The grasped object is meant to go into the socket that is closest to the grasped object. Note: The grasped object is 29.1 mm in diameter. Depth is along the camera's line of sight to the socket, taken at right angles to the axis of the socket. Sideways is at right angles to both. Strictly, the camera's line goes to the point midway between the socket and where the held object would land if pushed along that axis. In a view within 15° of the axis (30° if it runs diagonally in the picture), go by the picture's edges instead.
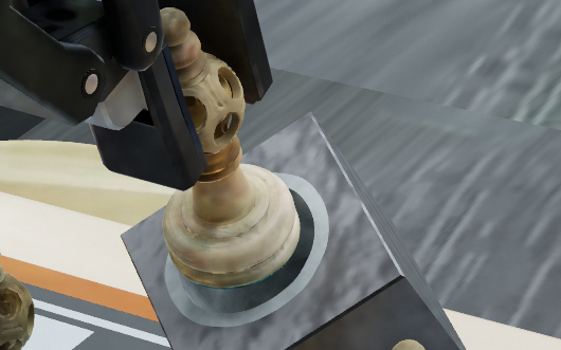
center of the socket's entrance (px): (245, 247)
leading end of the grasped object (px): (236, 240)
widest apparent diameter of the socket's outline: 151 px
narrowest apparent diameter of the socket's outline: 109 px
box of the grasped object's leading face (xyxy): [171, 191, 300, 292]
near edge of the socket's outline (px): (282, 291)
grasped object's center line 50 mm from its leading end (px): (186, 79)
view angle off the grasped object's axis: 42.7°
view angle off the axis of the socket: 42.6°
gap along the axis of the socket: 5.4 mm
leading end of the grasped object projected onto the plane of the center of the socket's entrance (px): (246, 253)

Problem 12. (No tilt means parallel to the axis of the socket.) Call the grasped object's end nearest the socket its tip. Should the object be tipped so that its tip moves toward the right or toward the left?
Its tip should move toward the right.

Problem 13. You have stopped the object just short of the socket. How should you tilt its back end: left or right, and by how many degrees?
Left, 15.4°

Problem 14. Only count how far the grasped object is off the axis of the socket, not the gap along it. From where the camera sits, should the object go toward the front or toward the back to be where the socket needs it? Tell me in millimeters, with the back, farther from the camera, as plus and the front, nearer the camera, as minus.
+1.4 mm
